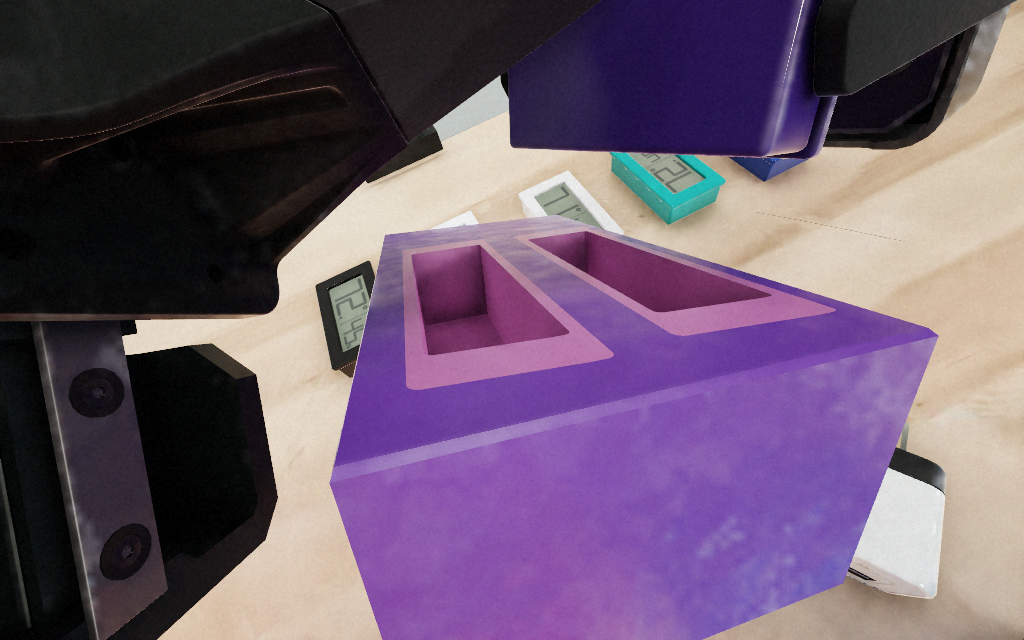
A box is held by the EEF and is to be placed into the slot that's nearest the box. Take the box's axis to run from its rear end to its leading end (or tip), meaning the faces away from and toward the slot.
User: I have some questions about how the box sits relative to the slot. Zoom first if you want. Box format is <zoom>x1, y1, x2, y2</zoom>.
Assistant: <zoom>360, 0, 860, 500</zoom>
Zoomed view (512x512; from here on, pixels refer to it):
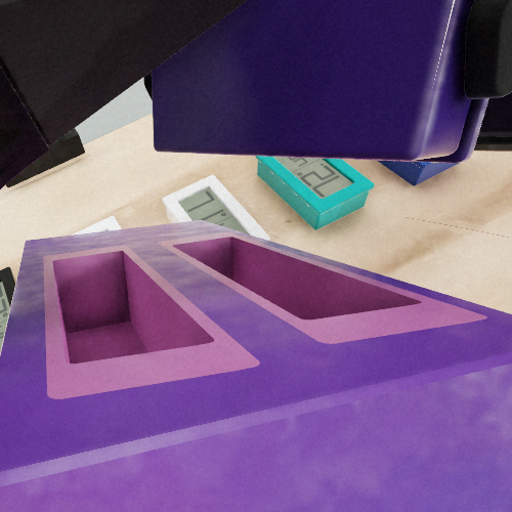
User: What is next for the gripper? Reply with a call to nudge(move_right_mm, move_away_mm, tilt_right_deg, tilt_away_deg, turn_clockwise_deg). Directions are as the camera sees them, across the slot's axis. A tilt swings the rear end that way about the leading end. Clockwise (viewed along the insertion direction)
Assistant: nudge(-2.4, -2.3, -3, 3, 20)
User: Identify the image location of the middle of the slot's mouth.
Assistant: [256, 264]
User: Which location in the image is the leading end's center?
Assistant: [272, 159]
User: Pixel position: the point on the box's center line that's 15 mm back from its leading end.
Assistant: [281, 61]
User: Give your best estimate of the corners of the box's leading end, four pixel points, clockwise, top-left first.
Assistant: [150, 156], [200, 153], [471, 162], [421, 171]
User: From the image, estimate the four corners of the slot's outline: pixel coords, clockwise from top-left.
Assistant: [169, 244], [231, 236], [424, 302], [309, 324]
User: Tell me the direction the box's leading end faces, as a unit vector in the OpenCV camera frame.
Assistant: [0.03, 0.89, 0.45]
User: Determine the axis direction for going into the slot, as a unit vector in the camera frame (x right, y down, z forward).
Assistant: [0.07, 0.92, 0.38]
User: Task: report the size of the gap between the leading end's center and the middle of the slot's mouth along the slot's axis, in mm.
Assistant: 19.1
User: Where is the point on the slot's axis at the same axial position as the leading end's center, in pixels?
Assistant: [258, 160]
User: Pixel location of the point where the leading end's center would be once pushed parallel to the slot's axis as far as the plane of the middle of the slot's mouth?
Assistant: [268, 261]
